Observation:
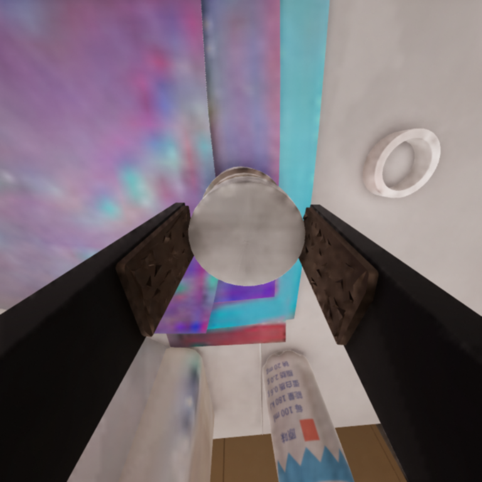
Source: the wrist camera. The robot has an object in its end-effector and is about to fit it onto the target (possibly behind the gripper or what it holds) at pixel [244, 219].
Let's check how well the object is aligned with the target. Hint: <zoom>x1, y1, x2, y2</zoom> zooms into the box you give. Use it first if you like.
<zoom>180, 170, 340, 330</zoom>
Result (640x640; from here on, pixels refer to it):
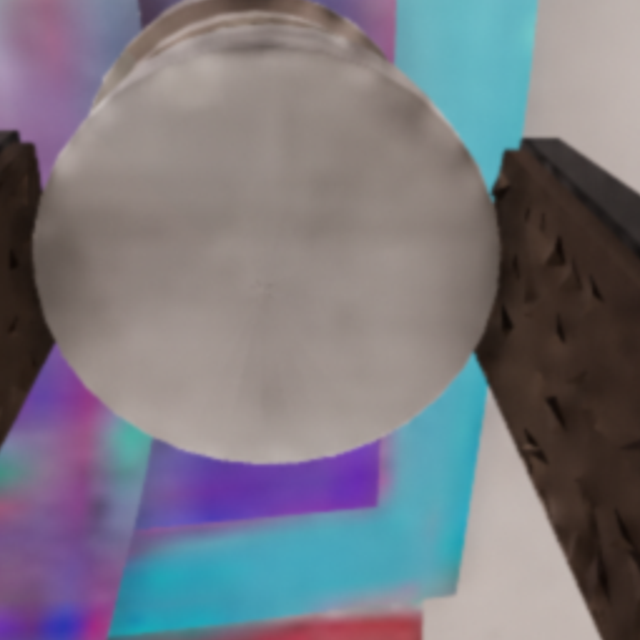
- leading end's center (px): (265, 231)
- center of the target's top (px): (259, 199)
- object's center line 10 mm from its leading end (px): (263, 267)
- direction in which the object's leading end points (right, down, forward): [0.04, -0.47, 0.88]
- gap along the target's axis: 7 mm
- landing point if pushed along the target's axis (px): (261, 214)
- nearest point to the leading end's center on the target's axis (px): (262, 215)

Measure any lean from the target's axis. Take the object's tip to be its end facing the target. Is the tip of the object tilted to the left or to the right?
The tip is tilted to the right.

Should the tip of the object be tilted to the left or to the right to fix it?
The tip should be tilted to the left.

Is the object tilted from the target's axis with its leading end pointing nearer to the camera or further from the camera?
nearer

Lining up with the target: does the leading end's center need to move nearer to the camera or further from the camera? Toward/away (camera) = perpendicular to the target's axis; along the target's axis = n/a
nearer

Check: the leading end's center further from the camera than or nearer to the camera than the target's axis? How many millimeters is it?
2 mm further
